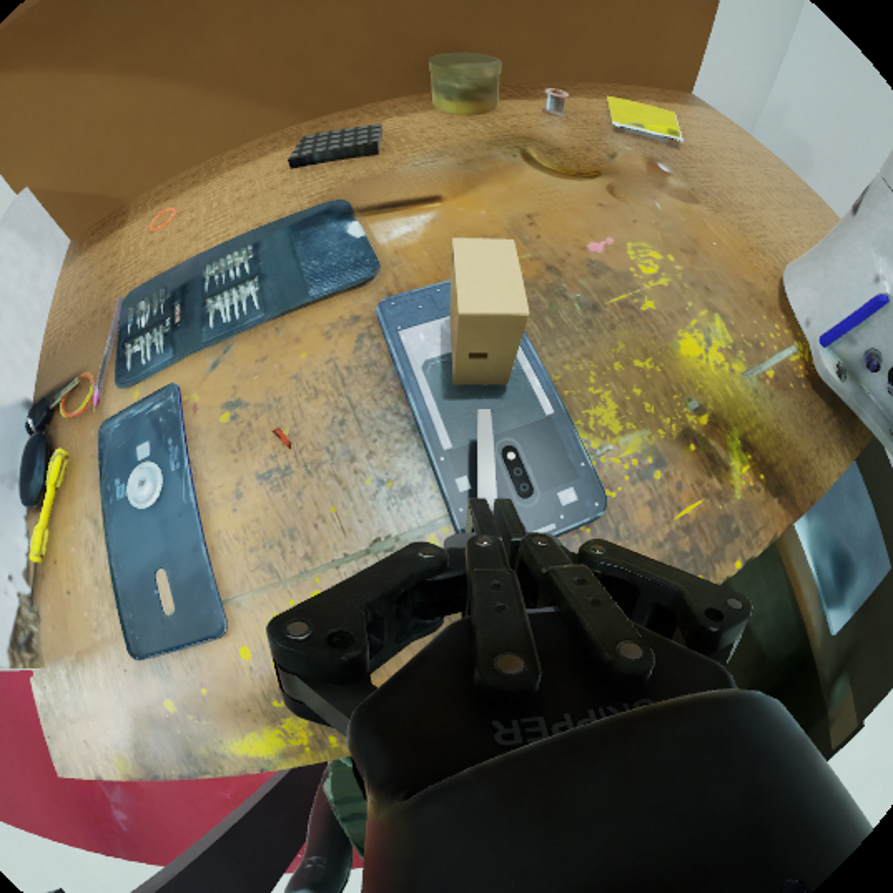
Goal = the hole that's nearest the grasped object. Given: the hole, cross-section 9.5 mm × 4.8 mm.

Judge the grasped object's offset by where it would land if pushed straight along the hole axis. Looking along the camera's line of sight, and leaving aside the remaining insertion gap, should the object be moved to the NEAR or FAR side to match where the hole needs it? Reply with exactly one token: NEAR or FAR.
NEAR
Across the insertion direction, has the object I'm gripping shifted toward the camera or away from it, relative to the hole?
It has shifted away from the camera.
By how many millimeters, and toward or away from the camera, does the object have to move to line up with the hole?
2.3 mm toward the camera.
